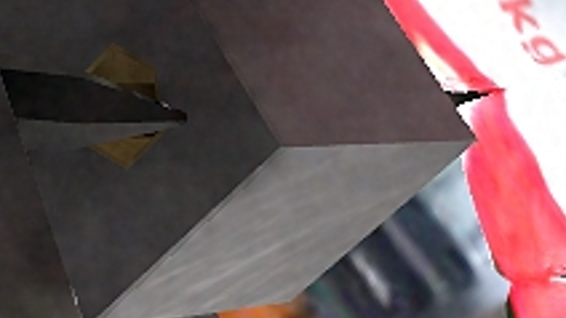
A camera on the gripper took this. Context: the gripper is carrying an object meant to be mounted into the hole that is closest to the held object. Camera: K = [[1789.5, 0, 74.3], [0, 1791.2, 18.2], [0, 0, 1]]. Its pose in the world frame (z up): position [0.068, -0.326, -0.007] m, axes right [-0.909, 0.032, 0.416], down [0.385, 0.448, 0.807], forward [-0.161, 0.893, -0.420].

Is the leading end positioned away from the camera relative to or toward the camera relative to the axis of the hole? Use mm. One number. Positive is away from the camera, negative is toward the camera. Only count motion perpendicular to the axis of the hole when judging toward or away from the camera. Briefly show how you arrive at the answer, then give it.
Leading end at (185, 118), hole at (119, 106)
Gap along the axis ≈ 1.5 mm
Pushed straight in, it lands at (196, 118)
Its miss has a component of 76.7 px toward the camera
Scale that way ≈ 8.44 px/mm
Offset = 76.7 / 8.44 = 9.1 mm
=> -9.1
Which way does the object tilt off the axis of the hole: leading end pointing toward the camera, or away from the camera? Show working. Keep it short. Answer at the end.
Leading end at (185, 118)
10 mm back along its center line: (95, 109)
If it were straight, that would be at (109, 120)
The difference has a component of 16.2 px away from the camera
At about 8.8 px/mm, that's 16.2 / 8.8 = 1.8 mm
Its tail end leans asin(1.8 / 10) = 10° that way, so its leading end points toward the camera
=> toward
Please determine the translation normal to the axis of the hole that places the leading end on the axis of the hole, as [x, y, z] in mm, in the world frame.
[4.7, 5.0, -6.0]
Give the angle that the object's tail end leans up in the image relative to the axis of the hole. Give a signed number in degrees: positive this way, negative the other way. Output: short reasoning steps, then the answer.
Leading end at (185, 118)
10 mm back along its center line: (95, 109)
If it were straight, that would be at (109, 120)
The difference has a component of 10.4 px up in the image
At about 11.88 px/mm, that's 10.4 / 11.88 = 0.9 mm
Its tail end leans asin(0.9 / 10) = 5° that way, so its leading end points down in the image
=> 5
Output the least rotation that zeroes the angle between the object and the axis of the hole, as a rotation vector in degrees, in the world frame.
[-7, -7, -6]
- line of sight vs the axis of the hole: 42°
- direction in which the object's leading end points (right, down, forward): [0.80, 0.11, 0.59]
